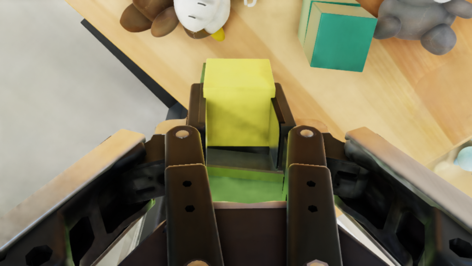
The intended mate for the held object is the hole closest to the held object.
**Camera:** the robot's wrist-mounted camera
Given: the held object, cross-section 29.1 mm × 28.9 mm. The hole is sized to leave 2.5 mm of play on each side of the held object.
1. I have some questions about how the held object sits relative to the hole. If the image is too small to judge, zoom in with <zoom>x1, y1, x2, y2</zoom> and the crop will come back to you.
<zoom>170, 40, 330, 200</zoom>
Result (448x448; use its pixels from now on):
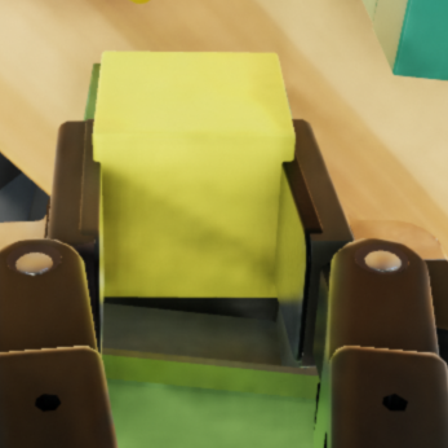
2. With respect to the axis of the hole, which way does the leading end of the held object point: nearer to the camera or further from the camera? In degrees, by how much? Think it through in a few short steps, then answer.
Leading end at (188, 247)
20 mm back along its center line: (190, 143)
If it were straight, that would be at (205, 140)
The difference has a component of 3.8 px nearer to the camera
At about 2.69 px/mm, that's 3.8 / 2.69 = 1.4 mm
Its rear end leans asin(1.4 / 20) = 4° that way, so its leading end points further from the camera
=> further, 4°
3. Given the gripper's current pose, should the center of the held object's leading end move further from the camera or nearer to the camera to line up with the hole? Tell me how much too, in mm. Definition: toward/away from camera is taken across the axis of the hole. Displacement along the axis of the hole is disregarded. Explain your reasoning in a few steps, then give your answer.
Leading end at (188, 247), hole at (201, 297)
Gap along the axis ≈ 8.1 mm
Pushed straight in, it lands at (182, 286)
Its miss has a component of 7.8 px further from the camera
Scale that way ≈ 3.19 px/mm
Offset = 7.8 / 3.19 = 2.4 mm
=> nearer, 2.4 mm
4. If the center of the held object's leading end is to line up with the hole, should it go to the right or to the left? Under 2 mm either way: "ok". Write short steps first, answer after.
Leading end at (188, 247), hole at (201, 297)
Gap along the axis ≈ 8.1 mm
Pushed straight in, it lands at (182, 286)
Its miss has a component of 20.9 px to the left
Scale that way ≈ 5.79 px/mm
Offset = 20.9 / 5.79 = 3.6 mm
=> right
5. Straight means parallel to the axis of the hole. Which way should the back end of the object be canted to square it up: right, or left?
It should be canted right.
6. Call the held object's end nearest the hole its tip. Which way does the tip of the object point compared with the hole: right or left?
Right
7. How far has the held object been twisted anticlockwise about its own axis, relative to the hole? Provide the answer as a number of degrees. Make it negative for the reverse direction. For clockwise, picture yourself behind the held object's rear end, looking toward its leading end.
+1
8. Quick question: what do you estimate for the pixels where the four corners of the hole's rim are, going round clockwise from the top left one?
(107, 236), (289, 256), (310, 368), (96, 347)
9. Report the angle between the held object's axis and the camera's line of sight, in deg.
55°
